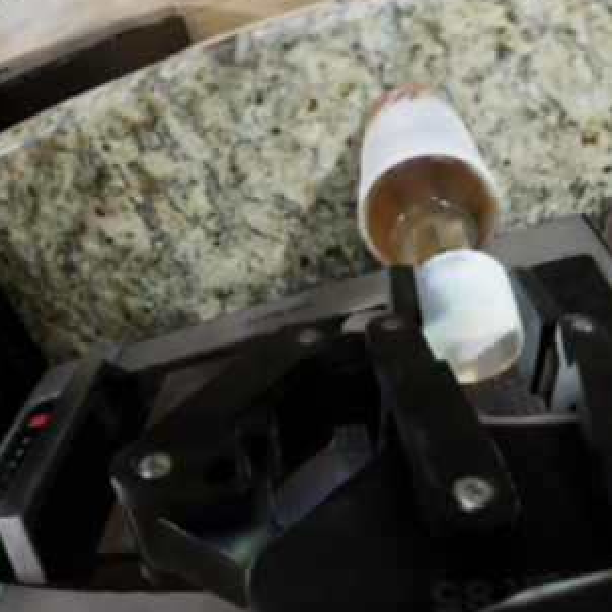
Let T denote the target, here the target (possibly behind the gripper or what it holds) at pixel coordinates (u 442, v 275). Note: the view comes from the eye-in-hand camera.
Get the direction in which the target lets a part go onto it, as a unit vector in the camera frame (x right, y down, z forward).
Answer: [0.03, -0.52, 0.85]
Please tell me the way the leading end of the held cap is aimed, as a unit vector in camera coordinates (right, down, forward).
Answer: [0.04, -0.64, 0.77]
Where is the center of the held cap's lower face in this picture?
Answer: (458, 290)
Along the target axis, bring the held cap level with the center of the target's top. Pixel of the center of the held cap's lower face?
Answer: (445, 234)
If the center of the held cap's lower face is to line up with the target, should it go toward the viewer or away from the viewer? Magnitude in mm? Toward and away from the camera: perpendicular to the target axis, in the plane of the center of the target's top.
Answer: Away, 17 mm
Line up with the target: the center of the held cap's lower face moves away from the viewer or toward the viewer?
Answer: Away
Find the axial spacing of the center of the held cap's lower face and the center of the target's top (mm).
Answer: 37 mm
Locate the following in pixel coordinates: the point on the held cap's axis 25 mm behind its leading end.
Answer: (468, 352)
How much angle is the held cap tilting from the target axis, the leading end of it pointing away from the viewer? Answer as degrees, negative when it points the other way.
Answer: -8
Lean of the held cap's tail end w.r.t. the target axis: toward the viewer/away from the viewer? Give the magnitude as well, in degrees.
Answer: Away, 8°
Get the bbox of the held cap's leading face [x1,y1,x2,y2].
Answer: [408, 249, 508, 327]
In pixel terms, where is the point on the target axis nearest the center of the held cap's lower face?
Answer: (454, 336)
